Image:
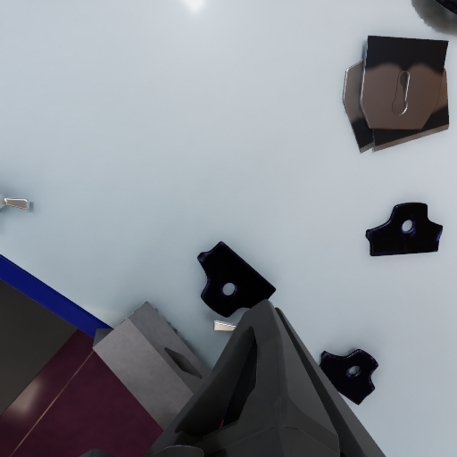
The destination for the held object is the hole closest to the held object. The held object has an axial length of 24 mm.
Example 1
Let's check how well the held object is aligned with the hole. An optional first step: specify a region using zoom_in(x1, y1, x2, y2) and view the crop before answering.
zoom_in(150, 290, 270, 410)
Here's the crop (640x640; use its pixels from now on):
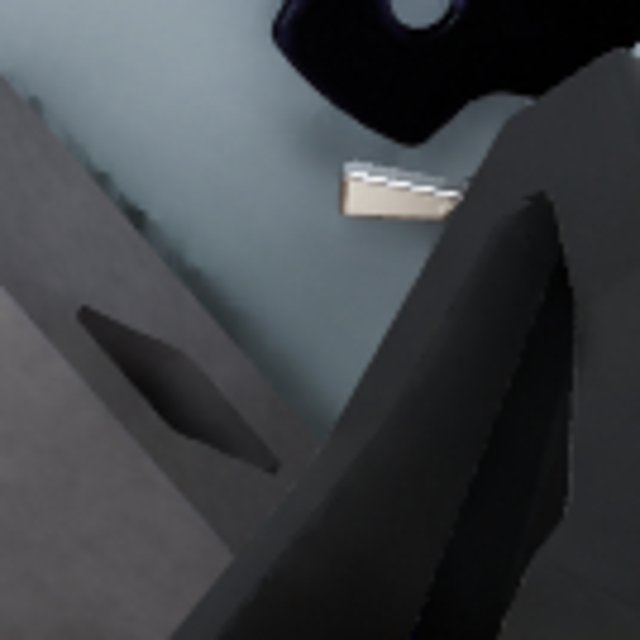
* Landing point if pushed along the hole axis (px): (202, 429)
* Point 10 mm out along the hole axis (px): (255, 336)
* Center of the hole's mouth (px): (180, 391)

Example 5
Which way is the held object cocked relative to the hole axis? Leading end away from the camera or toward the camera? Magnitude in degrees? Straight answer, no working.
Away, 5°
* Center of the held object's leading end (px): (419, 272)
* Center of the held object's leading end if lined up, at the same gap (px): (394, 233)
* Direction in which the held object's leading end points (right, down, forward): [-0.68, 0.59, 0.42]
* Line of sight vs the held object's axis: 55°
